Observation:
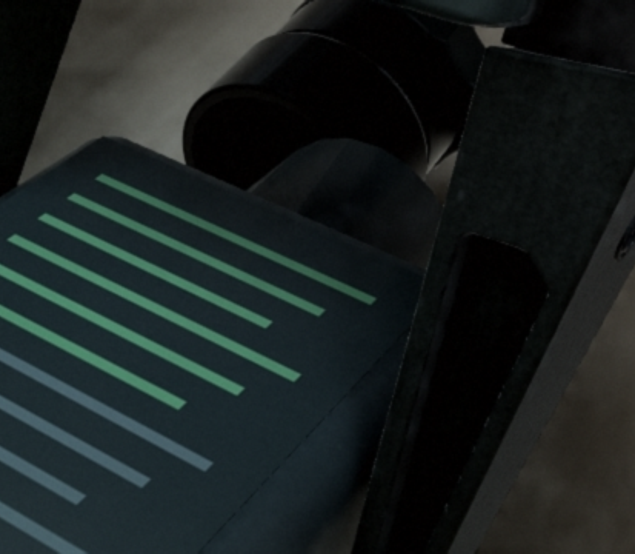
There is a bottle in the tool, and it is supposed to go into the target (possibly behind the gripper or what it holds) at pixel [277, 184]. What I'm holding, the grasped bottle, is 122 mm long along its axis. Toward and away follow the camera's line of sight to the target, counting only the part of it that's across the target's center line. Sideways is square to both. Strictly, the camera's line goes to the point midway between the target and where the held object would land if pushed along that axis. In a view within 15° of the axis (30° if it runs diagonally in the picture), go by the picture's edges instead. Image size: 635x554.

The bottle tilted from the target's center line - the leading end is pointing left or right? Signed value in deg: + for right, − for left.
6
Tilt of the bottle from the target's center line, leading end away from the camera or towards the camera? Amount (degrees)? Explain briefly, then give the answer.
If it were straight, the bottle would be seen about 50° from end-on
It's seen about 42° from end-on
Its tail end leans 50 - 42 = 8° towards the camera, so its leading end points away from the camera
=> away, 8°
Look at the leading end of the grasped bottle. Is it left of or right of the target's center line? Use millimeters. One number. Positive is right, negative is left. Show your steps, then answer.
Leading end at [360, 234], target at [277, 184]
Gap along the axis ≈ 5.2 mm
Pushed straight in, it lands at [377, 213]
Its miss has a component of 93.9 px right
Scale that way ≈ 6.62 px/mm
Offset = 93.9 / 6.62 = 14.2 mm
=> 14.2
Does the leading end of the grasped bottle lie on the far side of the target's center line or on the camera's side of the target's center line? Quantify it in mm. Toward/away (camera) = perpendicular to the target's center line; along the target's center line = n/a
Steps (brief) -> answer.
Leading end at [360, 234], target at [277, 184]
Gap along the axis ≈ 5.2 mm
Pushed straight in, it lands at [377, 213]
Its miss has a component of 44.0 px towards the camera
Scale that way ≈ 4.28 px/mm
Offset = 44.0 / 4.28 = 10.3 mm
=> camera's side, 10.3 mm
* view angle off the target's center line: 51°
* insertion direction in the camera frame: [0.55, -0.61, 0.57]
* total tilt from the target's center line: 10°
